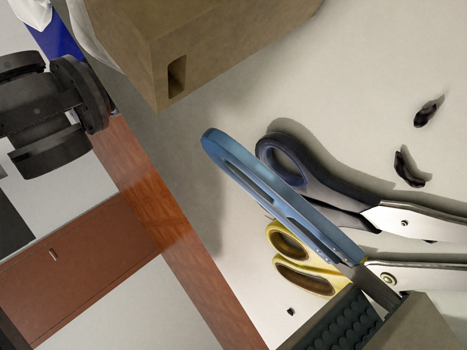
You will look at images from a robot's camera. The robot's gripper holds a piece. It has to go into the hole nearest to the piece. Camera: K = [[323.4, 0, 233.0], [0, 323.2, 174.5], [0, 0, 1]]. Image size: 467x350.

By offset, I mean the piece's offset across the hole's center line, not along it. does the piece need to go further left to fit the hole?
no

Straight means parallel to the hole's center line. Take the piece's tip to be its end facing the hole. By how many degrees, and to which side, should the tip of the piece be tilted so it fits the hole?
10° to the right

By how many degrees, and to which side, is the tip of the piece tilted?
10° to the left

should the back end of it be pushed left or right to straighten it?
left

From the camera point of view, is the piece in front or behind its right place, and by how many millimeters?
Behind, 3 mm

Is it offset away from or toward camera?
Away

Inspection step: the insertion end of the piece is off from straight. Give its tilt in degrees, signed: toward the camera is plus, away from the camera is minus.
3°
